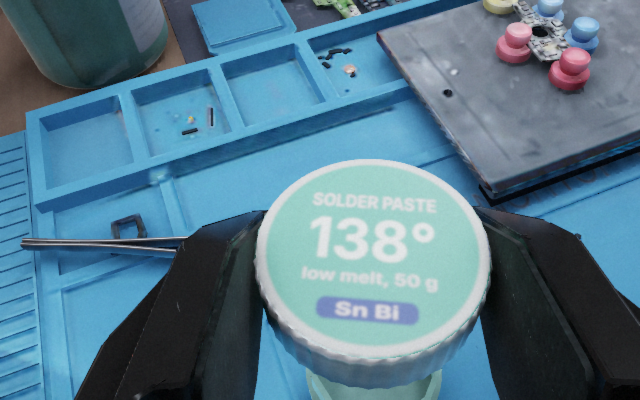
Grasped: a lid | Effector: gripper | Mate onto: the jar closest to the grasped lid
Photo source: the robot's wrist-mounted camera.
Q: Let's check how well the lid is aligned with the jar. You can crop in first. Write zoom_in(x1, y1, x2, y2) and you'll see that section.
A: zoom_in(240, 70, 570, 400)
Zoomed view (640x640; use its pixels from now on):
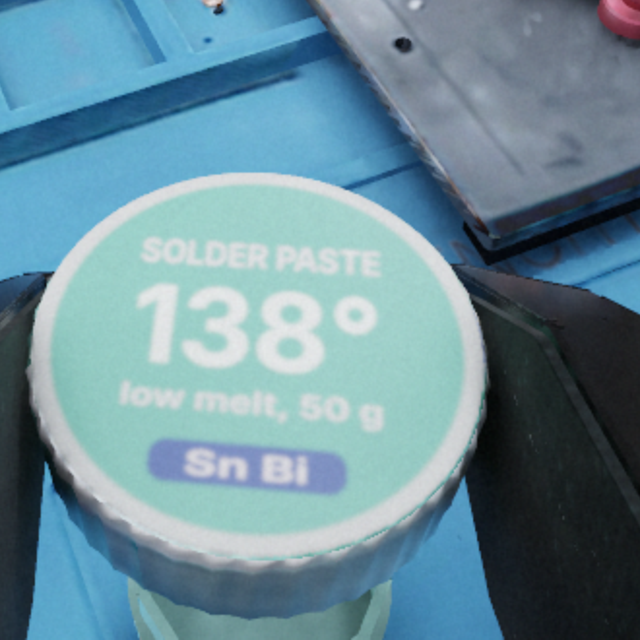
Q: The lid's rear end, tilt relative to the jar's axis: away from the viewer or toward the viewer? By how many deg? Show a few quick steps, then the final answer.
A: Lower end at (250, 411)
10 mm back along its center line: (253, 353)
If it were straight, that would be at (253, 357)
The difference has a component of 3.9 px away from the viewer
At about 10.45 px/mm, that's 3.9 / 10.45 = 0.4 mm
Its rear end leans asin(0.4 / 10) = 2° that way, so its lower end points toward the viewer
Final answer: 2° away
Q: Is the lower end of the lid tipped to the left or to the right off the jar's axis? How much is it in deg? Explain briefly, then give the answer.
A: Lower end at (250, 411)
10 mm back along its center line: (253, 353)
If it were straight, that would be at (253, 357)
The difference has a component of 0.4 px to the left
At about 12.05 px/mm, that's 0.4 / 12.05 = 0.0 mm
Its rear end leans asin(0.0 / 10) = 0° that way
Final answer: 0°
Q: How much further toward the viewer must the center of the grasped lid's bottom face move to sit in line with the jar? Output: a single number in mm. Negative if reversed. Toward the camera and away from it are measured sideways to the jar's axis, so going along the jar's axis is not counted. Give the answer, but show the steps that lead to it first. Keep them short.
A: Lower end at (250, 411), jar at (260, 552)
Gap along the axis ≈ 42.1 mm
Pushed straight on, it lands at (240, 564)
Its miss has a component of 13.8 px toward the viewer
Scale that way ≈ 7.88 px/mm
Offset = 13.8 / 7.88 = 1.8 mm
Final answer: -1.8
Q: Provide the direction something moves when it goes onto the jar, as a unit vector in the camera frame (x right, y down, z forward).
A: [0.05, 0.58, 0.81]
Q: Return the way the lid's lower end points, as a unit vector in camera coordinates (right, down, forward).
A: [0.04, 0.61, 0.79]
